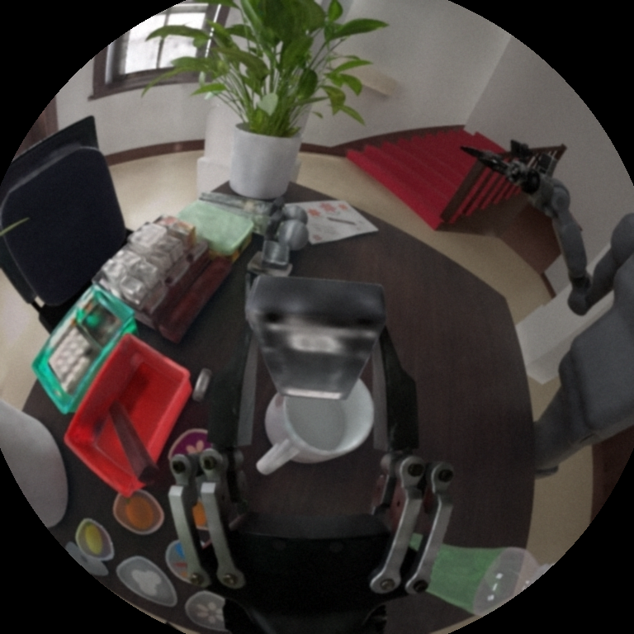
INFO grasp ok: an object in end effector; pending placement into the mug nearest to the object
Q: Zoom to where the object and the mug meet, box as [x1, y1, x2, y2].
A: [220, 250, 530, 560]
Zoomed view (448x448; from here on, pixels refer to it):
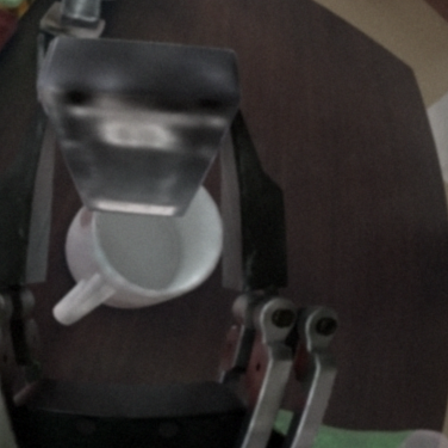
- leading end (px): [136, 201]
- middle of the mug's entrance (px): [162, 227]
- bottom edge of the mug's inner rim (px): [163, 292]
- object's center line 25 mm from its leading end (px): [137, 185]
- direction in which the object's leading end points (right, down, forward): [-0.02, 0.58, 0.82]
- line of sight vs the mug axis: 24 degrees
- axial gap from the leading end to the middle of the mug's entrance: 15 mm
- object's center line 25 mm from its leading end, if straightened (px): [151, 186]
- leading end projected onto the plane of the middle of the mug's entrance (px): [129, 208]

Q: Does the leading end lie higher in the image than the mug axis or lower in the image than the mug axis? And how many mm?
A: 11 mm higher

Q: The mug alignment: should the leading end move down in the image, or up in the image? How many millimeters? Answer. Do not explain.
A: 11 mm down

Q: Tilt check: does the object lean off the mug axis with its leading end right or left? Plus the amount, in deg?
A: 16 degrees right
